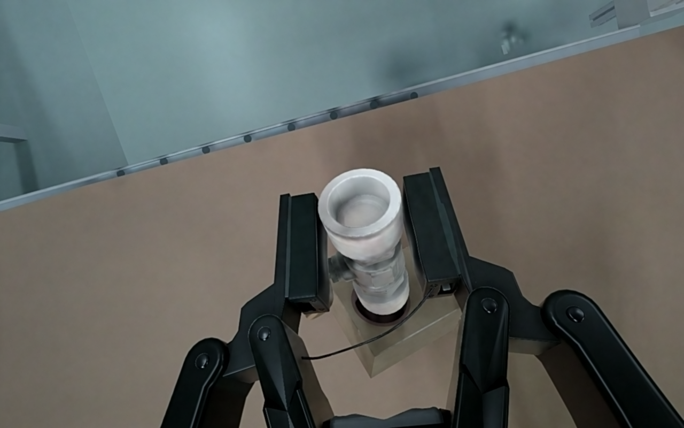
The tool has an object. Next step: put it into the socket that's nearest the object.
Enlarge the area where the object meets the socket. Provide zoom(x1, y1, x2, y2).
zoom(280, 140, 540, 400)
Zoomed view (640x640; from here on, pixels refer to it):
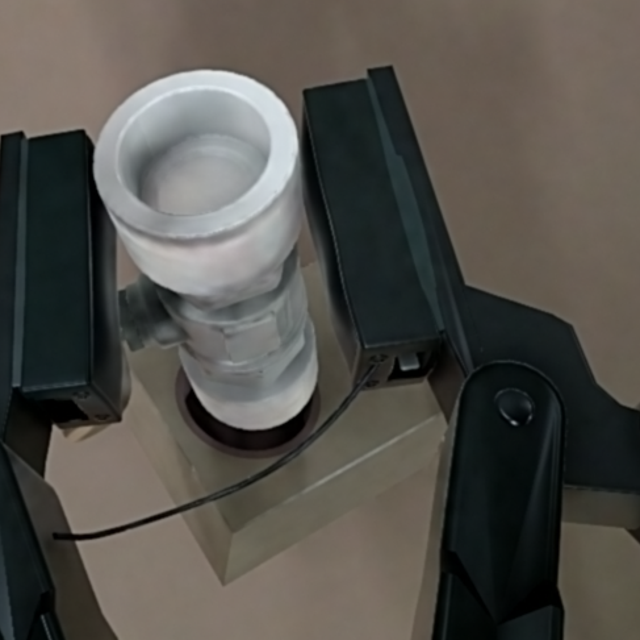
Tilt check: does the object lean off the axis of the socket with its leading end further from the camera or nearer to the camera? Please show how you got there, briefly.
Leading end at (253, 366)
50 mm back along its center line: (230, 283)
If it were straight, that would be at (275, 233)
The difference has a component of 48.5 px nearer to the camera
At about 3.3 px/mm, that's 48.5 / 3.3 = 14.7 mm
Its rear end leans asin(14.7 / 50) = 17° that way, so its leading end points further from the camera
So: further
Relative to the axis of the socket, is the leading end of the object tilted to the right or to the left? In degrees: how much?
9° right
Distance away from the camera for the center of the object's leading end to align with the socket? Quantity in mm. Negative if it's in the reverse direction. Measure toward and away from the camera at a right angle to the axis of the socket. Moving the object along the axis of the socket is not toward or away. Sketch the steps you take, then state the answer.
Leading end at (253, 366), socket at (247, 391)
Gap along the axis ≈ 12.4 mm
Pushed straight in, it lands at (248, 393)
Its miss has a component of 1.5 px nearer to the camera
Scale that way ≈ 3.06 px/mm
Offset = 1.5 / 3.06 = 0.5 mm
So: +0.5
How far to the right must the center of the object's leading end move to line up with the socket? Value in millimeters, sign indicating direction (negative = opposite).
-0.4
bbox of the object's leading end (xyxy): [191, 308, 317, 429]
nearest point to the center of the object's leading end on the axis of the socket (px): (251, 364)
